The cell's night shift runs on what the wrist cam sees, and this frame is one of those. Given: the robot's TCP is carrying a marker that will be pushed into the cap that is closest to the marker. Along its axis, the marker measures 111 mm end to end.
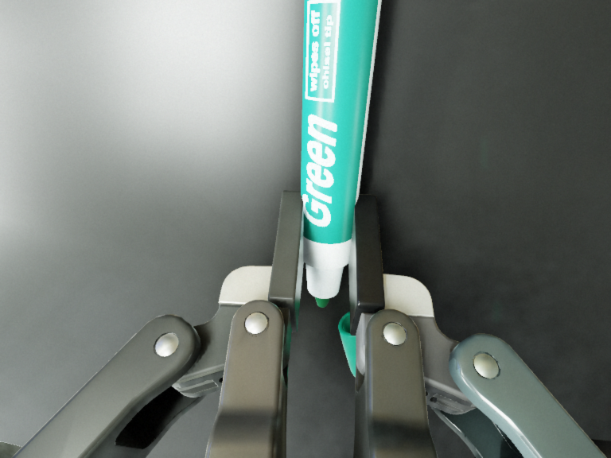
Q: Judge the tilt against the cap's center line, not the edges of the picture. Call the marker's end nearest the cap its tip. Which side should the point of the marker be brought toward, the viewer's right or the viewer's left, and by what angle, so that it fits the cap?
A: The viewer's right, 22°
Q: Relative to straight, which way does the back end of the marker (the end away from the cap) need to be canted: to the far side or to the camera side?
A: Far side
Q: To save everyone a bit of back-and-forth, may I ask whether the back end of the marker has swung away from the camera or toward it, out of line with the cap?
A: Toward
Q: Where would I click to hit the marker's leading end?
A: (322, 305)
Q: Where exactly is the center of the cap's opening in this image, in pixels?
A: (358, 321)
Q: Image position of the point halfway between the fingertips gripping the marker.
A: (327, 211)
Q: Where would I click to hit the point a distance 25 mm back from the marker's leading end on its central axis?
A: (325, 245)
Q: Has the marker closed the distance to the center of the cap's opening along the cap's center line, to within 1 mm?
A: No
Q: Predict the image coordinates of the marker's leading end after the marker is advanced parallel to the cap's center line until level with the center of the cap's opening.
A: (333, 331)
